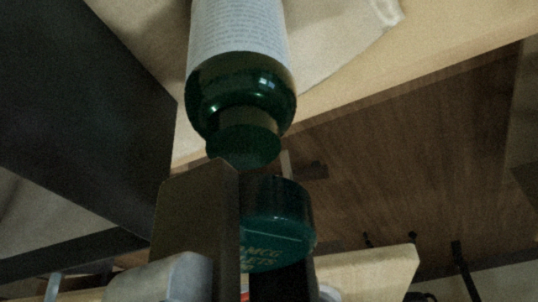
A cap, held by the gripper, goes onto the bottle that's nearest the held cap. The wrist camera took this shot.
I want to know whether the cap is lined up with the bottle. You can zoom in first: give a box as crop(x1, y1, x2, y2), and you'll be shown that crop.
crop(40, 22, 320, 302)
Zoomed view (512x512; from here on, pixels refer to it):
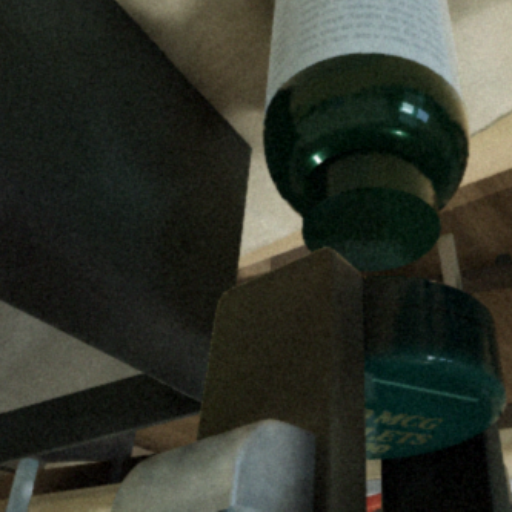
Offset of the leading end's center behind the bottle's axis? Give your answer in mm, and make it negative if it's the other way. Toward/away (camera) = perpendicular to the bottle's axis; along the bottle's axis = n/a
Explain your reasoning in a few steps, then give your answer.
Leading end at (378, 339), bottle at (371, 233)
Gap along the axis ≈ 34.2 mm
Pushed straight on, it lands at (371, 188)
Its miss has a component of 44.8 px toward the viewer
Scale that way ≈ 3.0 px/mm
Offset = 44.8 / 3.0 = 14.9 mm
Answer: -14.9
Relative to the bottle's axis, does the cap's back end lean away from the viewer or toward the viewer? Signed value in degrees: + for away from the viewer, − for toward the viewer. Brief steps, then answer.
Leading end at (378, 339)
10 mm back along its center line: (380, 395)
If it were straight, that would be at (380, 395)
The difference has a component of 0.3 px toward the viewer
At about 2.5 px/mm, that's 0.3 / 2.5 = 0.1 mm
Its back end leans asin(0.1 / 10) = 1° that way, so its leading end points away from the viewer
Answer: -1
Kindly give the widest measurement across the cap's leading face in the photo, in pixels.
239 px
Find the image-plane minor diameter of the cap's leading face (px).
114 px
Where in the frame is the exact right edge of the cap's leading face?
(494, 333)
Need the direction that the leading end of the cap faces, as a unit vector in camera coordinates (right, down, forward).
[-0.08, -0.79, 0.61]
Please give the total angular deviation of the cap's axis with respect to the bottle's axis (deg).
1°
